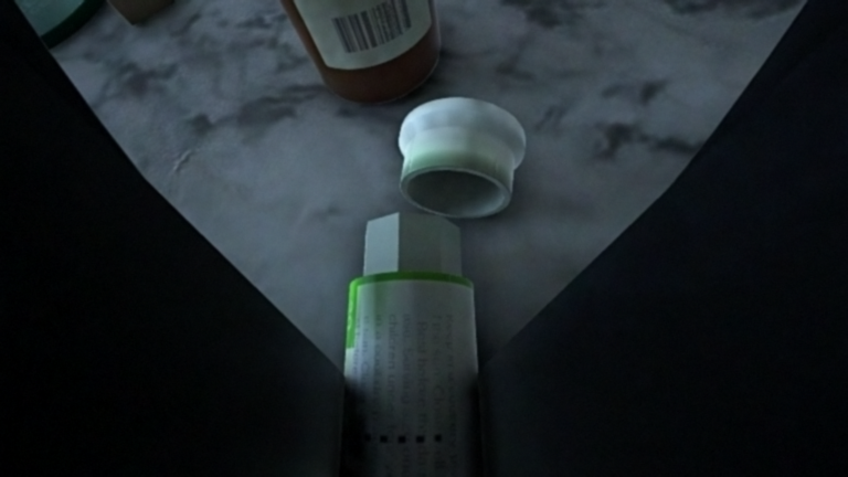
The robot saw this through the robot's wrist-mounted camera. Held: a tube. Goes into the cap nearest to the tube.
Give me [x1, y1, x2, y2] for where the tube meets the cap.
[200, 67, 610, 477]
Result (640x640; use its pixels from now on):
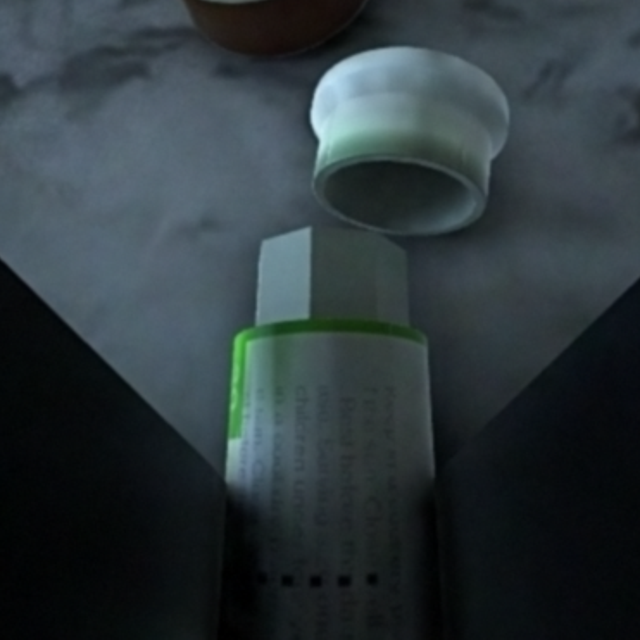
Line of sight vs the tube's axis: 69°
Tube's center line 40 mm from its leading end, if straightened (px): (284, 528)
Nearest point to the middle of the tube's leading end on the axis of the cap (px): (389, 265)
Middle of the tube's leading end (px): (330, 256)
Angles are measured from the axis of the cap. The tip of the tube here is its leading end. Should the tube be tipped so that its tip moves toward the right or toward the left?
Its tip should move toward the right.
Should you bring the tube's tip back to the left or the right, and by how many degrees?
The right, 9°
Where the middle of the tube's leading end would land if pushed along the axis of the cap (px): (341, 192)
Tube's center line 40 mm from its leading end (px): (330, 533)
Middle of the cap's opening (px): (397, 200)
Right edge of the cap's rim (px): (473, 211)
